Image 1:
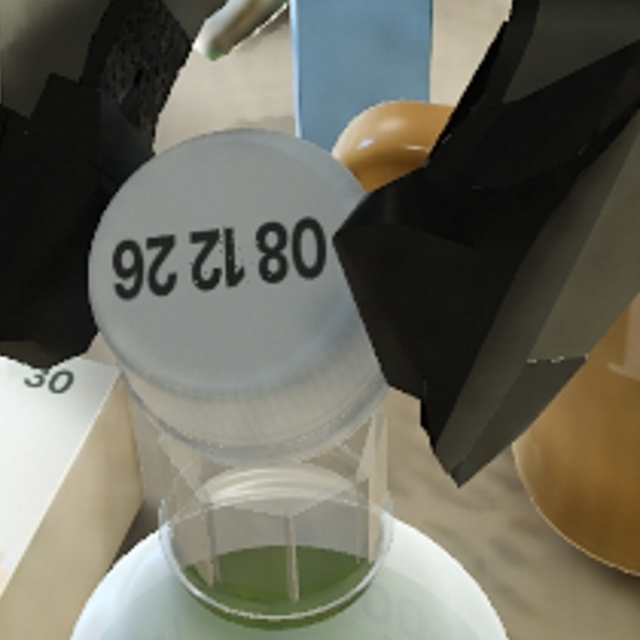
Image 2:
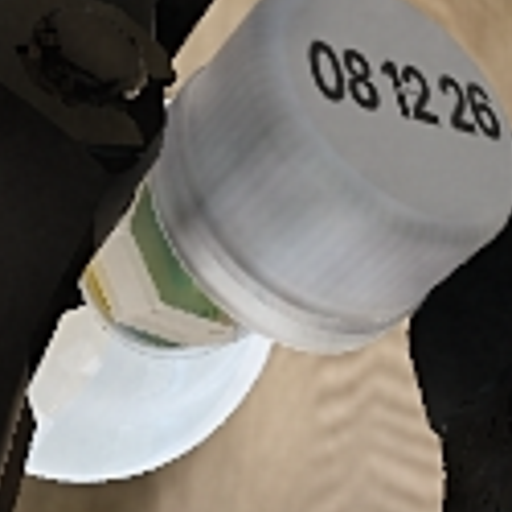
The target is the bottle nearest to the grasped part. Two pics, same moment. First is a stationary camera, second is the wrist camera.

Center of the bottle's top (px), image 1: (271, 426)
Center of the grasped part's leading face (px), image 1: (262, 331)
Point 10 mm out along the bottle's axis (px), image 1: (267, 368)
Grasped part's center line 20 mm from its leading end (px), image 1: (230, 261)
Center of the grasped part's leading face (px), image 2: (284, 206)
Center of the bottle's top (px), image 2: (228, 221)
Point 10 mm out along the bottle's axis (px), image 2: (261, 208)
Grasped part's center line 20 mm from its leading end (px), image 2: (393, 94)
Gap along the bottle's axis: 15 mm
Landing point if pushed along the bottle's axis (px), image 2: (230, 227)
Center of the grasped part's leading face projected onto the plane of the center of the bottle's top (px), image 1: (269, 422)
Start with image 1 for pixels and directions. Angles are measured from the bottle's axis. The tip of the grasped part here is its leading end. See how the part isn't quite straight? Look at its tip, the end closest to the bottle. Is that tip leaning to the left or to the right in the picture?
Right
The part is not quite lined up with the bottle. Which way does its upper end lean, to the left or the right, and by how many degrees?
To the left, 8°
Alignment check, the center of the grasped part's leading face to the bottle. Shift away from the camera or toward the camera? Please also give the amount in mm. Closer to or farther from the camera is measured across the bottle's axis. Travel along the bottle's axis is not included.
Toward, 1 mm
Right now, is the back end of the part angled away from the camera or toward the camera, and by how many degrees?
Toward the camera, 22 degrees
